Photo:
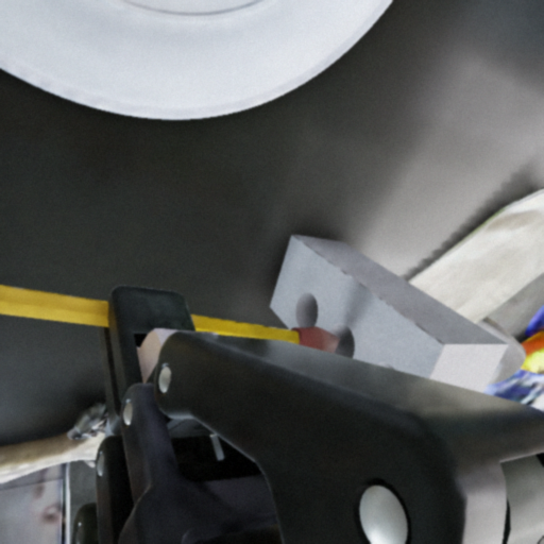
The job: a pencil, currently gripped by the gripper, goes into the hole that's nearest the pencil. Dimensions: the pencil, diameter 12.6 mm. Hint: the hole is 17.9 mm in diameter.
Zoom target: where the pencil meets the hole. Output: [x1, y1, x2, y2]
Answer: [240, 260, 410, 430]
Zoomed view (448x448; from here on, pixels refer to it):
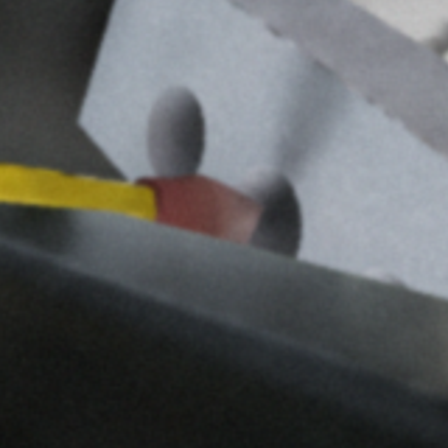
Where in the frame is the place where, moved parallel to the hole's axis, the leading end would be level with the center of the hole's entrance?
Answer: [264, 225]
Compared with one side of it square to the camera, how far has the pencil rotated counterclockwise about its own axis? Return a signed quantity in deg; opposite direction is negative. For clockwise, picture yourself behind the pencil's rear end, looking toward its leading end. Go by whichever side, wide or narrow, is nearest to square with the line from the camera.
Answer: -28
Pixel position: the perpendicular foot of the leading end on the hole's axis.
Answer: [250, 223]
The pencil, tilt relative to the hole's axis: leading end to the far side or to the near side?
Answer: Far side
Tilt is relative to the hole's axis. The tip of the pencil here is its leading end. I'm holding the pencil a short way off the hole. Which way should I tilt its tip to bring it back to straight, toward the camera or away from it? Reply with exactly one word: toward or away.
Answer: toward
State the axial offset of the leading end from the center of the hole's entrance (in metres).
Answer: 0.002 m
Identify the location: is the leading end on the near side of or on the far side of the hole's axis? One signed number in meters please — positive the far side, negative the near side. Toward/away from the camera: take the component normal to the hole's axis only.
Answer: 0.000
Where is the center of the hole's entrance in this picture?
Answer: [262, 223]
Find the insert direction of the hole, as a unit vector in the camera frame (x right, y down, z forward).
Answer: [0.87, 0.09, 0.49]
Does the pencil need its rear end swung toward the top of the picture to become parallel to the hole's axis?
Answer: No
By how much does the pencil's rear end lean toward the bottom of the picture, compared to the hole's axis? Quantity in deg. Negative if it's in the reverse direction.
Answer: -6
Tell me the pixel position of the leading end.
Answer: [252, 225]
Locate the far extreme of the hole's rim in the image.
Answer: [227, 223]
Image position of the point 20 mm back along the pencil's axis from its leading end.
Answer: [148, 211]
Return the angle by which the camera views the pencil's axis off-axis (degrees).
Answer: 47 degrees
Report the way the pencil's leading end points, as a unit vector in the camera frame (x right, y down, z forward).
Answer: [0.82, 0.20, 0.54]
